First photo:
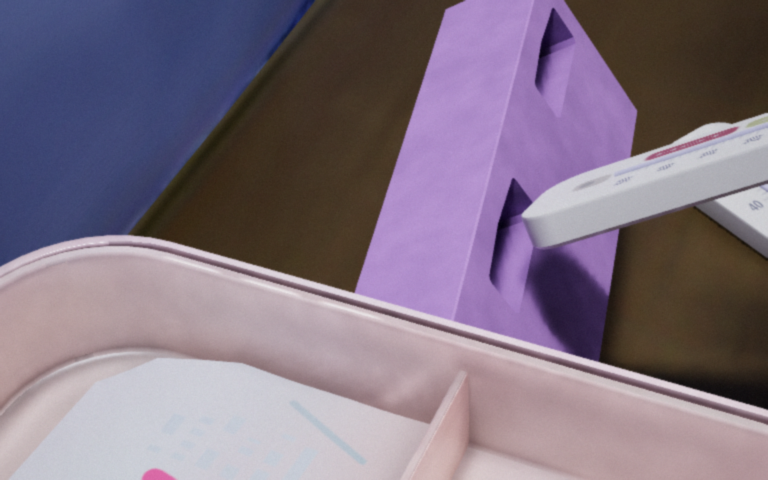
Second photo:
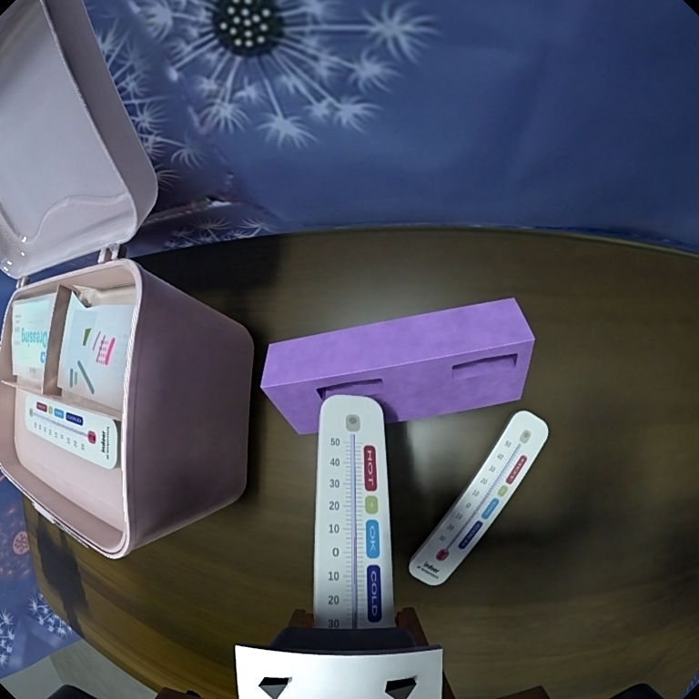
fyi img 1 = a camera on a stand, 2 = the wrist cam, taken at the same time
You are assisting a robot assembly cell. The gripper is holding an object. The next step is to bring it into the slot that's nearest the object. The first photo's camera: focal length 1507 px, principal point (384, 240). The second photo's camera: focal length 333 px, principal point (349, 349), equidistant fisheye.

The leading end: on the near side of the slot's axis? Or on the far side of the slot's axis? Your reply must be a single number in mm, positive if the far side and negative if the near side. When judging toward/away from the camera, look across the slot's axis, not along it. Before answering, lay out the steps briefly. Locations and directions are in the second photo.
The second photo: leading end at (351, 399), slot at (350, 390)
The first photo: leading end at (537, 219), slot at (514, 242)
Let g be the gap along the axis, d the offset away from the second photo's camera, and s the offset to the right in the second photo
s ≈ 0.1 mm
In the second photo it looks 4.7 mm out along the axis: 0.82 g + 0.58 d = 4.7
In the first photo it looks -3.3 mm across the axis (down is positive): 0.93 d - 0.37 s = -3.3
Solving: g = 8.2 mm, d = -3.5 mm
Answer: -3.5
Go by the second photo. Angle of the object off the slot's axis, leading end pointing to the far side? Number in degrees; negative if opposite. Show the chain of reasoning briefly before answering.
If it were straight, the object would be seen about 56° from end-on
It's seen about 58° from end-on
Its back end leans 58 - 56 = 2° to the far side, so its leading end points to the near side
Answer: -2
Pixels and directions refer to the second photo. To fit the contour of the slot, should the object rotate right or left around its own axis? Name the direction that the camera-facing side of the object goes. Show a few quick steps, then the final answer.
Across its leading end, its midline runs from (330, 397) to (371, 400)
Matched to the slot, that would run from (331, 402) to (371, 396)
So it's rolled about 24° right
Answer: left
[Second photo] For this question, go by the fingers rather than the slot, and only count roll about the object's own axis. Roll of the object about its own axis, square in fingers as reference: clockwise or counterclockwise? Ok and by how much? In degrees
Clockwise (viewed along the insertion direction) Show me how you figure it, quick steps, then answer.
Across its leading end, its midline runs from (330, 397) to (371, 400)
Square in the fingers, that would run from (330, 399) to (371, 398)
So it's rolled about 11° clockwise
Answer: clockwise, 11°
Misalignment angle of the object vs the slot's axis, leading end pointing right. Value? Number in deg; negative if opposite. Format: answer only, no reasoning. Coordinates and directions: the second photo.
0
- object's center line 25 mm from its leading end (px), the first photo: (634, 188)
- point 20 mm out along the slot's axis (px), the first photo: (588, 217)
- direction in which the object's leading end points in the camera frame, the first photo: [-0.82, 0.27, 0.51]
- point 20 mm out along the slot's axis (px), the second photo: (350, 422)
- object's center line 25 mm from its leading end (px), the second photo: (351, 443)
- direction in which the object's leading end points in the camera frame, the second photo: [-0.01, -0.76, 0.65]
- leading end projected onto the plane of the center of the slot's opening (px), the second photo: (351, 386)
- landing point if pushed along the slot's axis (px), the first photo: (507, 229)
